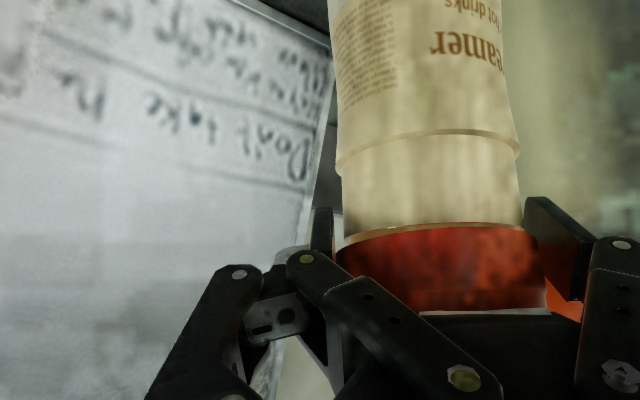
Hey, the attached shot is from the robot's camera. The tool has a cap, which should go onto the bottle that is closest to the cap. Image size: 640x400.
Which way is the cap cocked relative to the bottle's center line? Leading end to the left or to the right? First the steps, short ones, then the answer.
Leading end at (429, 252)
20 mm back along its center line: (436, 305)
If it were straight, that would be at (434, 305)
The difference has a component of 1.7 px to the right
At about 2.78 px/mm, that's 1.7 / 2.78 = 0.6 mm
Its tail end leans asin(0.6 / 20) = 2° that way, so its leading end points to the left
Final answer: Left
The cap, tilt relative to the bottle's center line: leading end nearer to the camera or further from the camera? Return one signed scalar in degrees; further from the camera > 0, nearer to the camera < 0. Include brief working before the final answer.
If it were straight, the cap would be seen about 84° from end-on
It's seen about 79° from end-on
Its tail end leans 84 - 79 = 5° nearer to the camera, so its leading end points further from the camera
Final answer: 5
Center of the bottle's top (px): (428, 238)
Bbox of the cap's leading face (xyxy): [333, 226, 536, 268]
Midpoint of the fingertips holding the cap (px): (423, 216)
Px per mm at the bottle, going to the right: 2.6
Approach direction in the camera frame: [-0.03, -0.97, 0.24]
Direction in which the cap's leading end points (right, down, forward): [-0.03, -0.94, 0.33]
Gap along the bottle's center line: 5.9 mm
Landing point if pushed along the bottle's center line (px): (428, 237)
